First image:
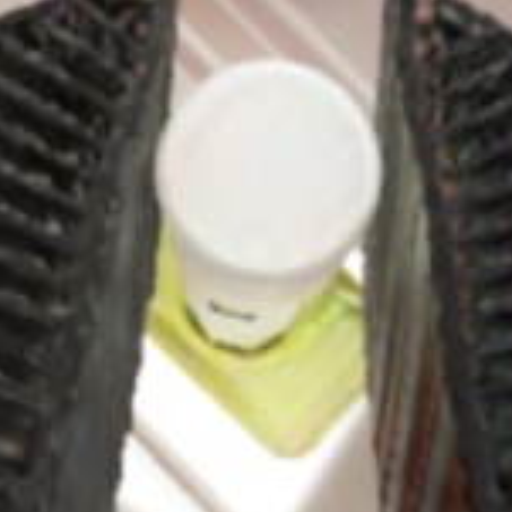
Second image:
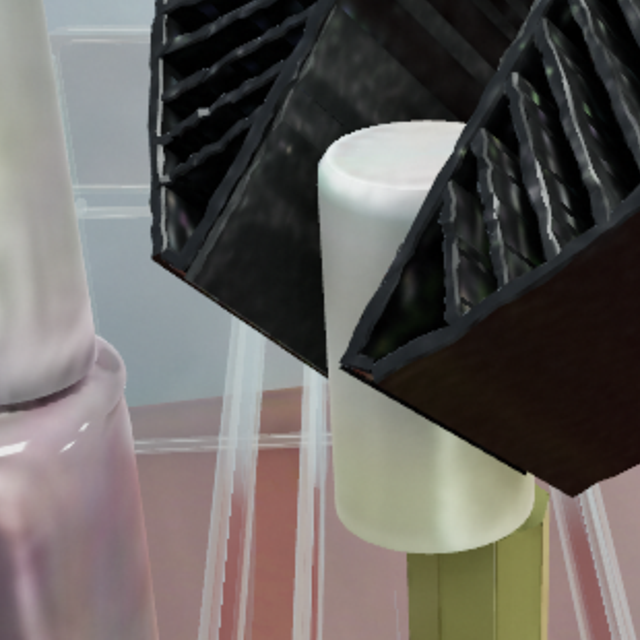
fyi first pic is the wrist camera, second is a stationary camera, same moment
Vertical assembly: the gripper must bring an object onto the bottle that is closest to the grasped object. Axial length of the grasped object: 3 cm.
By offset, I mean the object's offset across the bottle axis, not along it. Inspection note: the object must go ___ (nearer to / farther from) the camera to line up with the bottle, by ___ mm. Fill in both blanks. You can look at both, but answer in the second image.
Farther from, 2.0 mm

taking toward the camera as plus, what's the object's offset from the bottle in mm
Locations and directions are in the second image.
+2.0 mm

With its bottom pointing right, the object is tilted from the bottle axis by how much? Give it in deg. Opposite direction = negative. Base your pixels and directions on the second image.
1

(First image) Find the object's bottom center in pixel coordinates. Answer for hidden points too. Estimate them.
[260, 225]

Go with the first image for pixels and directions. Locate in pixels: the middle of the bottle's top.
[244, 269]

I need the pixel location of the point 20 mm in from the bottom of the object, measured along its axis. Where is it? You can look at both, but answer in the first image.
[265, 190]

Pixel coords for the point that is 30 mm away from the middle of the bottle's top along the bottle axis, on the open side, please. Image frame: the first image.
[245, 227]

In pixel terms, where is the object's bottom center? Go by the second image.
[435, 499]

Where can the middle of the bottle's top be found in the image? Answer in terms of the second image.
[478, 503]

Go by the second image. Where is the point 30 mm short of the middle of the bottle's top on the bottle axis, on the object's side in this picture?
[476, 164]

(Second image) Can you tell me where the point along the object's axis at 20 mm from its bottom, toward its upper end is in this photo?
[428, 277]

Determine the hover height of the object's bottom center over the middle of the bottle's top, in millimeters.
1.6

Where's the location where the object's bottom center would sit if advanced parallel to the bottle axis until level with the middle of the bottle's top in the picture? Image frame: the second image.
[435, 516]

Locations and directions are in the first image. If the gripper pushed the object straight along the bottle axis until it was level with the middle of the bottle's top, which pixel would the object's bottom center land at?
[259, 228]
